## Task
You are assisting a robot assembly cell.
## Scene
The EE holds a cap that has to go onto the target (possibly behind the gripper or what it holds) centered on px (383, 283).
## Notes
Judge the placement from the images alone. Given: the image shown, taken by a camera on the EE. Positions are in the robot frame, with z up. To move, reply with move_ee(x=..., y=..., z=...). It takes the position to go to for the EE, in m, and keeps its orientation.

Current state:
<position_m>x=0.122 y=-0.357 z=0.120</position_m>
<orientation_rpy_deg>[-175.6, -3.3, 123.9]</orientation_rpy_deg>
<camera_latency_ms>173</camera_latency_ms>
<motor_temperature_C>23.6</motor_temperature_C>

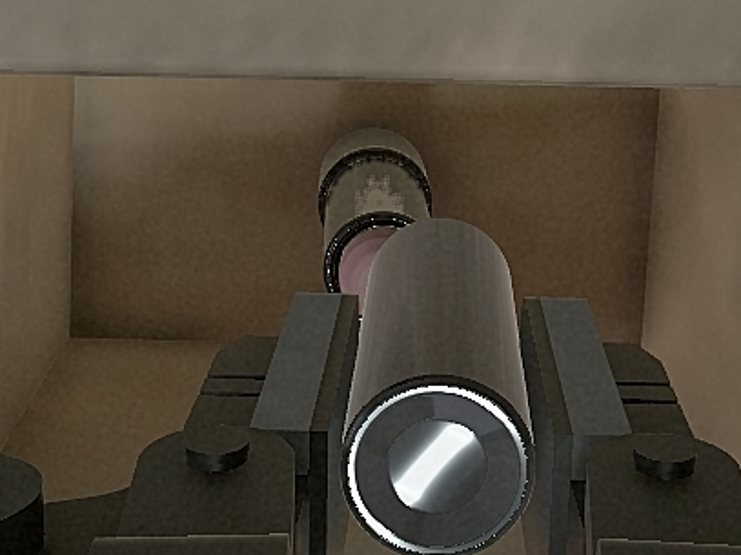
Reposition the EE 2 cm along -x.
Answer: move_ee(x=0.102, y=-0.357, z=0.120)

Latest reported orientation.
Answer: [-175.6, -3.3, 123.9]
